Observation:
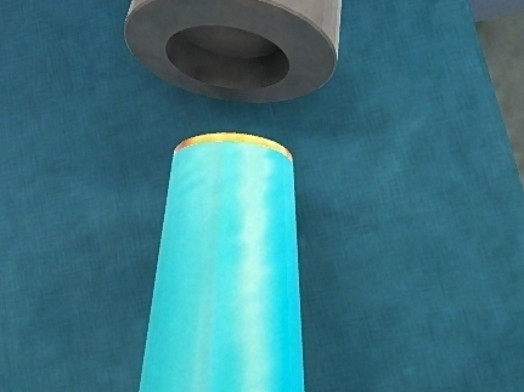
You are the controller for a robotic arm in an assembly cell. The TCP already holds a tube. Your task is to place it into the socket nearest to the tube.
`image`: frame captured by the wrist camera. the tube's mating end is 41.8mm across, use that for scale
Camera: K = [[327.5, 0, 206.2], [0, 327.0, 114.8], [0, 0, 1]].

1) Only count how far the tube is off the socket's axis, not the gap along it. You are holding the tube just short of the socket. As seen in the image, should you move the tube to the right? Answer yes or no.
No
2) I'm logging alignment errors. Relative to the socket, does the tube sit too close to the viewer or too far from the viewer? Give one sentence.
It sits too far from the viewer.
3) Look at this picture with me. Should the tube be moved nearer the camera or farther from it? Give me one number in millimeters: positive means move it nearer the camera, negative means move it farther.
+7 mm
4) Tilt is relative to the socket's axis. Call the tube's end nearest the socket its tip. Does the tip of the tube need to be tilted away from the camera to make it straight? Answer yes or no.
no
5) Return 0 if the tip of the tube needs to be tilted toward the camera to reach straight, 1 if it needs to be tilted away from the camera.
0
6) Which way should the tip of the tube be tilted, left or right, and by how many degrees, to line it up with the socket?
Right, 6 degrees
